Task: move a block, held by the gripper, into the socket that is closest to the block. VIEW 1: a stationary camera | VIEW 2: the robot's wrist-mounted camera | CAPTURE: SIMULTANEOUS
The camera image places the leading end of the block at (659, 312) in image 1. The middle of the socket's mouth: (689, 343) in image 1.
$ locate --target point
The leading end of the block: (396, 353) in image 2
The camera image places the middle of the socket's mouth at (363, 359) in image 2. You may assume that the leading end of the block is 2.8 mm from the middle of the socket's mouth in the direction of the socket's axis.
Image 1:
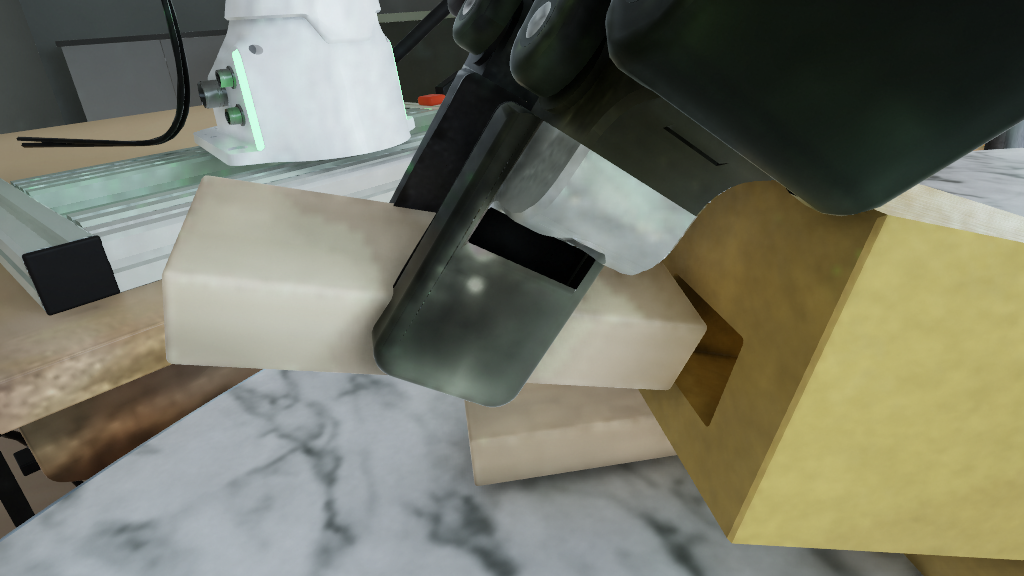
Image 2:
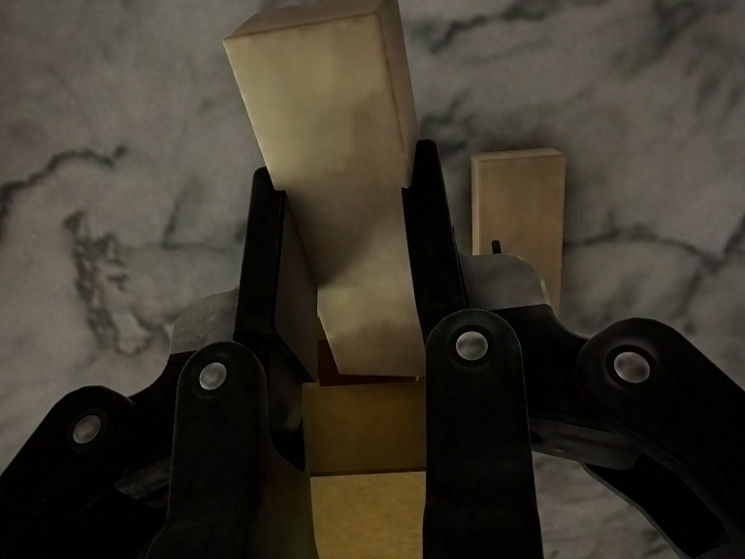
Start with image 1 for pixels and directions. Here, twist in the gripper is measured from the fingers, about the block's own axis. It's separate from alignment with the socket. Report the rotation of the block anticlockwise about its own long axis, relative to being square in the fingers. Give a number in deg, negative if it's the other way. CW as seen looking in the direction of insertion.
-11

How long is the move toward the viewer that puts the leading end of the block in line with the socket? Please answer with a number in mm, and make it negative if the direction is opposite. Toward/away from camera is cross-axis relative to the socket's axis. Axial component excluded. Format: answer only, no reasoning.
6.8

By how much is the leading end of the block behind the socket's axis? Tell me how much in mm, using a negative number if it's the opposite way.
6.8

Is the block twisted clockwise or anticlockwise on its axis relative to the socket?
clockwise

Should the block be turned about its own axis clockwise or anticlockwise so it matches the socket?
anticlockwise

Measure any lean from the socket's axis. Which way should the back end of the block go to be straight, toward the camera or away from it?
Away from the camera, by 7°.
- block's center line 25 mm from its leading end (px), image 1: (530, 298)
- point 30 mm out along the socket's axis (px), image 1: (517, 319)
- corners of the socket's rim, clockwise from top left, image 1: (674, 271), (745, 339), (707, 429), (648, 346)
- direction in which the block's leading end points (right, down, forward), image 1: [0.94, 0.10, 0.34]
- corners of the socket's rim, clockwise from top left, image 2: (311, 340), (414, 334), (419, 381), (306, 387)
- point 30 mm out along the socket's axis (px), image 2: (351, 257)
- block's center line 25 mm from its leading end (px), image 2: (375, 270)
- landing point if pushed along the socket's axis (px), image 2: (396, 362)
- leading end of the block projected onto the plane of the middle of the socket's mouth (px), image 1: (674, 314)
